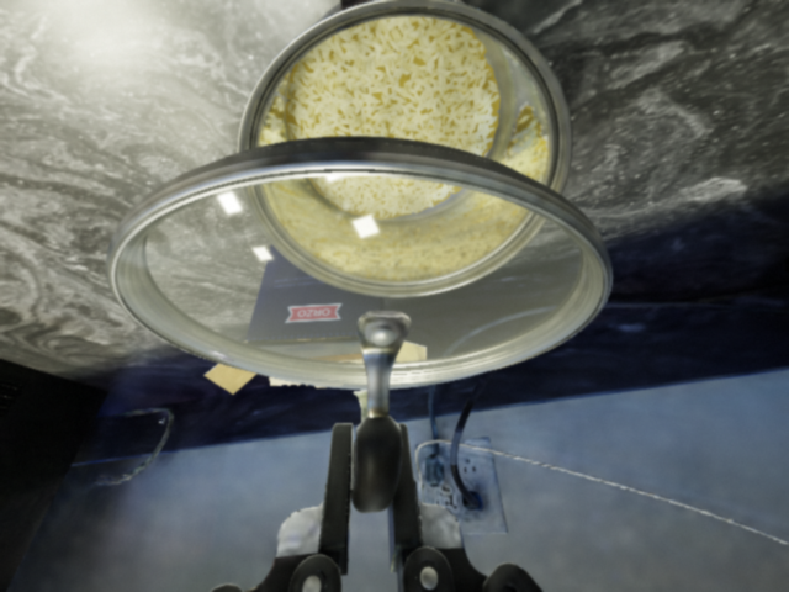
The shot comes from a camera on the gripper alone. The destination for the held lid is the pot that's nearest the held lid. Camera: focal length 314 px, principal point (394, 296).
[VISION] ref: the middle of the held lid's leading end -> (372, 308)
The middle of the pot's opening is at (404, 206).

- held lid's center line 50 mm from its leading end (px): (369, 437)
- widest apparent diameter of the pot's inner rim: 326 px
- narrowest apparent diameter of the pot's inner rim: 286 px
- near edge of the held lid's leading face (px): (342, 133)
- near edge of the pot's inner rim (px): (407, 5)
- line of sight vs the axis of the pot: 38 deg
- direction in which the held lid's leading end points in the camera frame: [-0.01, -0.88, 0.47]
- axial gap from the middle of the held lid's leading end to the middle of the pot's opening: 71.5 mm
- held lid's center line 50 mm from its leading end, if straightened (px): (370, 433)
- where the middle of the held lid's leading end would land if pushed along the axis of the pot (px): (374, 202)

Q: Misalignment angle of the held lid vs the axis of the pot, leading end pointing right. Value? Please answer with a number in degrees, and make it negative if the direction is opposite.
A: 1

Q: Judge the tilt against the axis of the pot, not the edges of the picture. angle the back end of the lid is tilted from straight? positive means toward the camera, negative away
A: -8°

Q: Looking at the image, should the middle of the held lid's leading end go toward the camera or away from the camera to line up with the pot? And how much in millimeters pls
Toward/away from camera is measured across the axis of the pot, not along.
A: away, 3.4 mm
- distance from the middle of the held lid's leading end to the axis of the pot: 17.6 mm
